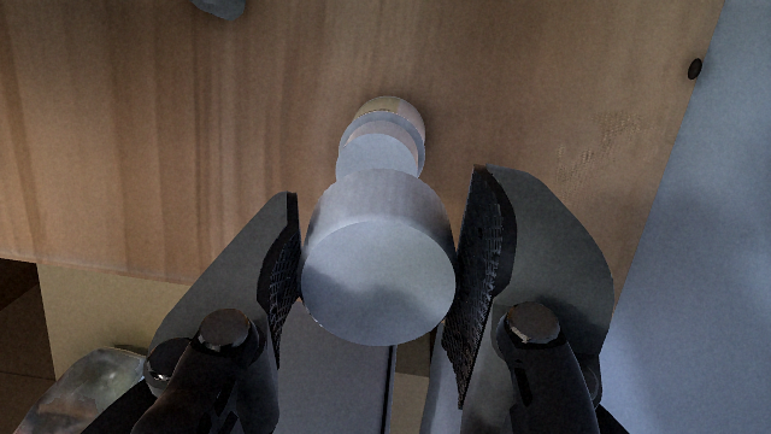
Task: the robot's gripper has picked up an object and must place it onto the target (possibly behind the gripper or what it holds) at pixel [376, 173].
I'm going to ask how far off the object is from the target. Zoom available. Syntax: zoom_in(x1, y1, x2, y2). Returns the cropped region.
zoom_in(200, 60, 510, 370)
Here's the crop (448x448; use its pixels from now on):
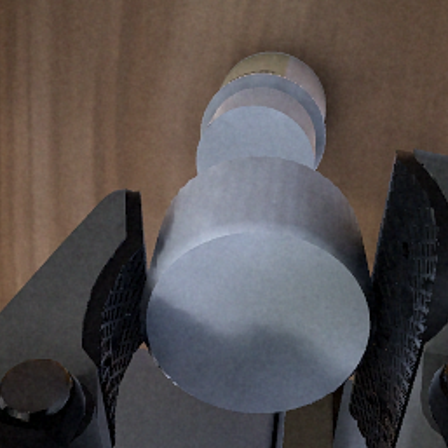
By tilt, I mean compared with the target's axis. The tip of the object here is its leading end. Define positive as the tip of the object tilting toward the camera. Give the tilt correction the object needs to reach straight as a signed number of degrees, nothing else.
-5.1
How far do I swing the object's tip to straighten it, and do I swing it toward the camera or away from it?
5.1°, away from the camera
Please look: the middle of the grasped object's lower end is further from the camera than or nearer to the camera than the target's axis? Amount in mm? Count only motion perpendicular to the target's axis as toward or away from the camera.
Nearer, 7.7 mm
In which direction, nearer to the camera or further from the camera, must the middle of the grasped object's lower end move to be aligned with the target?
Further
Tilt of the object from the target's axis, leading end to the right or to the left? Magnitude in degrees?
Left, 5.2°
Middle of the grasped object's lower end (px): [260, 248]
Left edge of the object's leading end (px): [160, 228]
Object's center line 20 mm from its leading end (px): [258, 313]
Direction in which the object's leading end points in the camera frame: [0.01, -0.48, 0.88]
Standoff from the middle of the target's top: 68.2 mm
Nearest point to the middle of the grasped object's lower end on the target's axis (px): [221, 277]
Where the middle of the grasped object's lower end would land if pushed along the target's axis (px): [281, 142]
